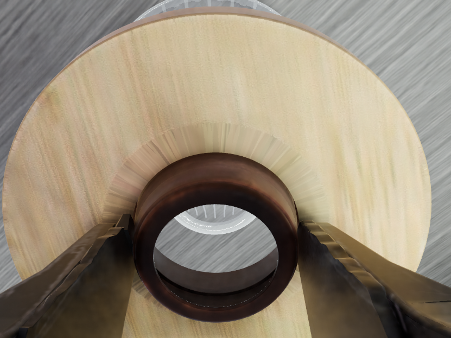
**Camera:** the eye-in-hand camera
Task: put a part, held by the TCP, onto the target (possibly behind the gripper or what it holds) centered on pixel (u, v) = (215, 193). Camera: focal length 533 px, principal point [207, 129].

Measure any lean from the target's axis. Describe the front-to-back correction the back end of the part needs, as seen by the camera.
Leaning away from the camera
